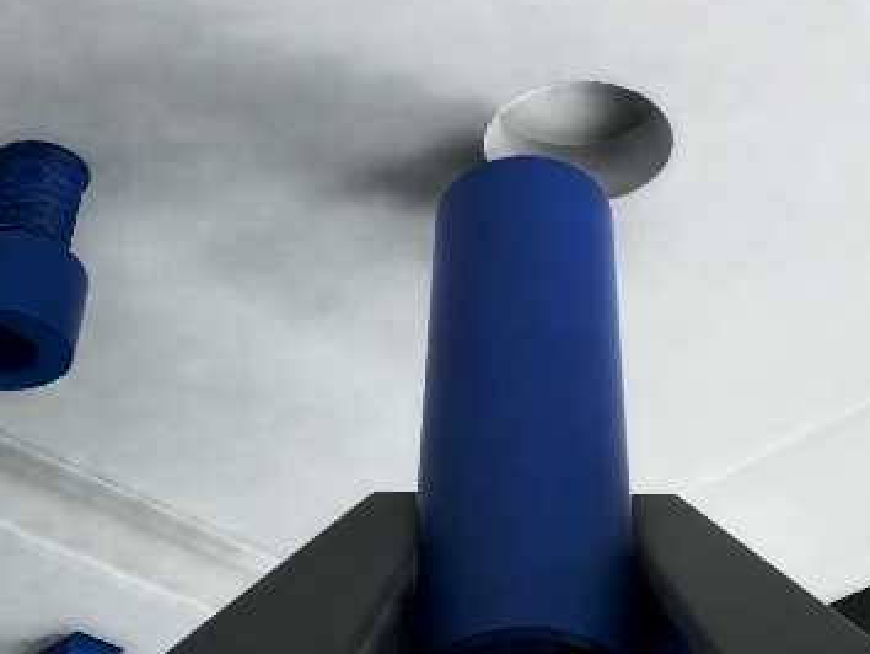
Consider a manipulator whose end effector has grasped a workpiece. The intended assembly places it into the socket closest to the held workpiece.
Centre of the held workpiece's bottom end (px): (524, 221)
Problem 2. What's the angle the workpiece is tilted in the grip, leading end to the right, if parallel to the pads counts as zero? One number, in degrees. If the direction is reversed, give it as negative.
0
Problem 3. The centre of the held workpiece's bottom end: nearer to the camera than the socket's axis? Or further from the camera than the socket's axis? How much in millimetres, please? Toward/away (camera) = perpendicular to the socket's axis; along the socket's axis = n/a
Further, 3 mm
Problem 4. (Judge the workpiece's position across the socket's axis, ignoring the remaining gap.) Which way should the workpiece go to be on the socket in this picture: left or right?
right
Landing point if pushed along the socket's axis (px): (523, 166)
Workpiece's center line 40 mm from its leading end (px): (523, 595)
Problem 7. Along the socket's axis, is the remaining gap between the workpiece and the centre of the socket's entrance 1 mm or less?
No
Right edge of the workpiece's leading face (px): (613, 218)
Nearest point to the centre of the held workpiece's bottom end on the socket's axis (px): (581, 201)
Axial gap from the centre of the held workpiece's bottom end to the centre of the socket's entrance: 6 mm
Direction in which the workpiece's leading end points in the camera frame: [-0.04, -0.53, 0.84]
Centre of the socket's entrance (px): (578, 146)
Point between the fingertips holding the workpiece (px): (544, 532)
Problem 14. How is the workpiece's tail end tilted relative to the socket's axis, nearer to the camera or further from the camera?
Nearer
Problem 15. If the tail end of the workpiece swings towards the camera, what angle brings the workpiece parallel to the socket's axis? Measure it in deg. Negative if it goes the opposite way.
-11
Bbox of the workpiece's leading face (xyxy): [435, 152, 612, 287]
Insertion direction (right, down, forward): [-0.05, -0.68, 0.73]
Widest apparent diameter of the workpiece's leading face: 178 px
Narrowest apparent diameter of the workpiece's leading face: 134 px
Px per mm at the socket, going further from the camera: 7.1
